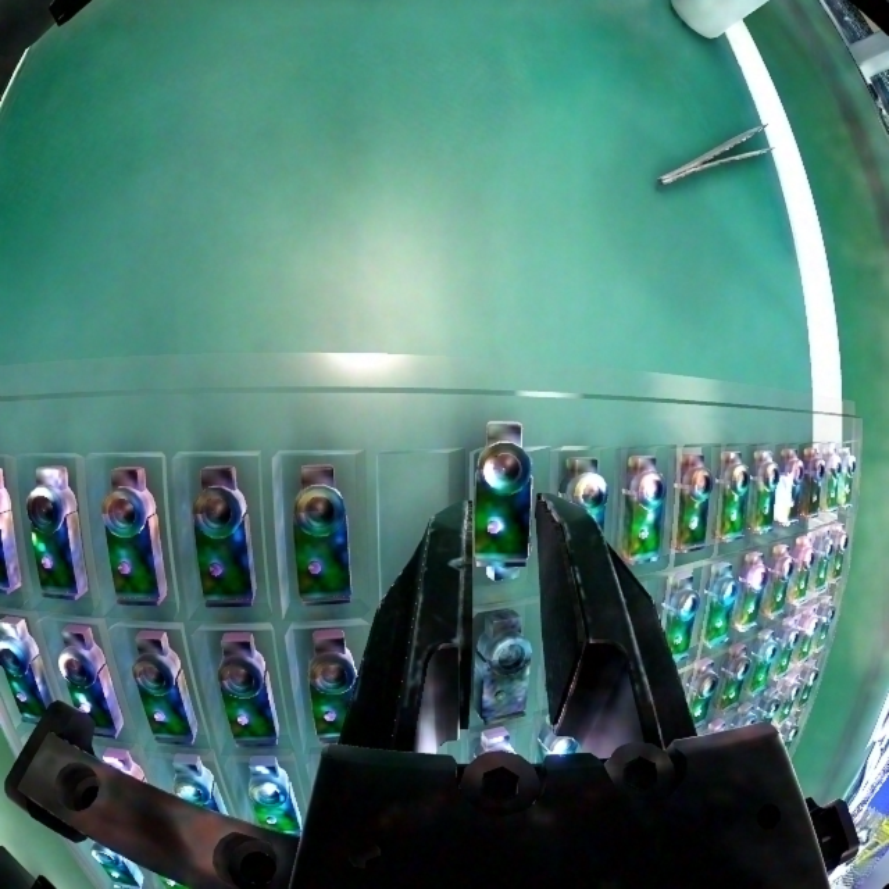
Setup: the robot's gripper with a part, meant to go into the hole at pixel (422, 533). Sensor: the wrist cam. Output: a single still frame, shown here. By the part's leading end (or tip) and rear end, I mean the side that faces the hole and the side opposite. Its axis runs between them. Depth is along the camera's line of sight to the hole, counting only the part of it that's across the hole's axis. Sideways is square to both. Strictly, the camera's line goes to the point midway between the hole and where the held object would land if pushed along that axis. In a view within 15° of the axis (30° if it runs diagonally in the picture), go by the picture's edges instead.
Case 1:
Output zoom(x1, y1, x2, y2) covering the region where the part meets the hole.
zoom(290, 320, 690, 720)
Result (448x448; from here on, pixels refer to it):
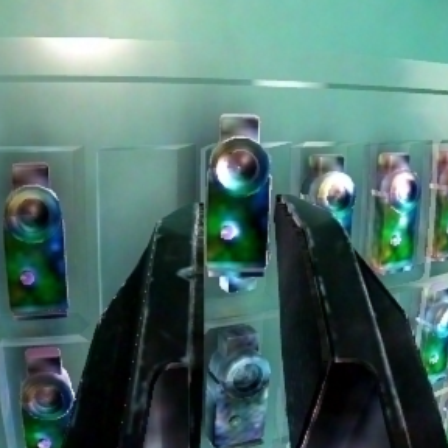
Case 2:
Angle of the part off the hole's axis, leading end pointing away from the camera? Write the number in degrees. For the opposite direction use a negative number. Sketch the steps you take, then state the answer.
Leading end at (236, 191)
10 mm back along its center line: (239, 202)
If it were straight, that would be at (257, 198)
The difference has a component of 12.1 px towards the camera
At about 4.55 px/mm, that's 12.1 / 4.55 = 2.7 mm
Its rear end leans asin(2.7 / 10) = 16° that way, so its leading end points away from the camera
Final answer: 16
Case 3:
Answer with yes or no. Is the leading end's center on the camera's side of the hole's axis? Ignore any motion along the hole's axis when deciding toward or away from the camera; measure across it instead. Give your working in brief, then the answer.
Leading end at (236, 191), hole at (147, 239)
Gap along the axis ≈ 4.7 mm
Pushed straight in, it lands at (228, 188)
Its miss has a component of 45.5 px away from the camera
Scale that way ≈ 4.27 px/mm
Offset = 45.5 / 4.27 = 10.7 mm
Final answer: no
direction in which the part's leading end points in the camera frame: [0.07, -0.12, 0.99]
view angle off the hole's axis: 20 deg
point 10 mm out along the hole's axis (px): (160, 251)
